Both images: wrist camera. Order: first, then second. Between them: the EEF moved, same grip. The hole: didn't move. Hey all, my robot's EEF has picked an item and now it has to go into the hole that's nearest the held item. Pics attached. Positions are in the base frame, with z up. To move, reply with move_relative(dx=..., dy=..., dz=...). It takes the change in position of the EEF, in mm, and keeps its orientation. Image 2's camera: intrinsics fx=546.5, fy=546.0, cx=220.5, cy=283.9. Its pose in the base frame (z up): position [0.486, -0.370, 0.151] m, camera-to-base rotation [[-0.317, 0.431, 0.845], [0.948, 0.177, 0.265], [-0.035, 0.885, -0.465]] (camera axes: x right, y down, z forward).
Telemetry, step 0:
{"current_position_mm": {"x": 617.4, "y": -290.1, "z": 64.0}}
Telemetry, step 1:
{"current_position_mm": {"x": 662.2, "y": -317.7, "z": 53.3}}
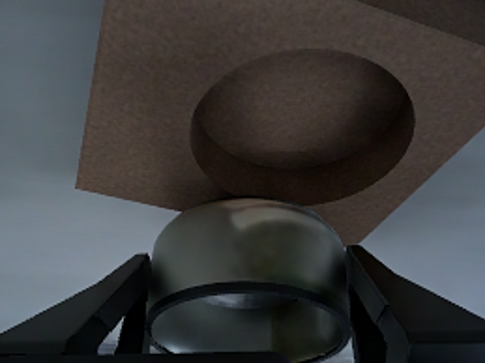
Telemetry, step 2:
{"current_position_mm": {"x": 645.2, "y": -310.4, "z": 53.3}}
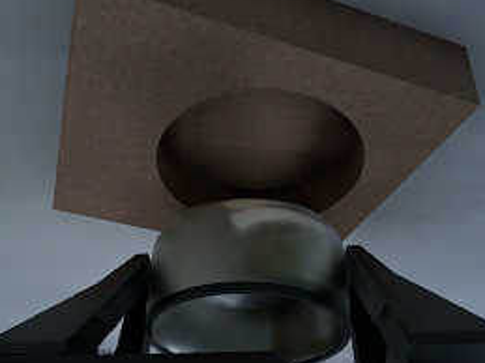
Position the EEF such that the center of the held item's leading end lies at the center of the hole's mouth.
move_relative(dx=-25.8, dy=-6.0, dz=-15.1)
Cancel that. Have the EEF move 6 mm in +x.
move_relative(dx=6.0, dy=0.0, dz=0.0)
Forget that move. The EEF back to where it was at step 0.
move_relative(dx=-27.8, dy=20.3, dz=10.7)
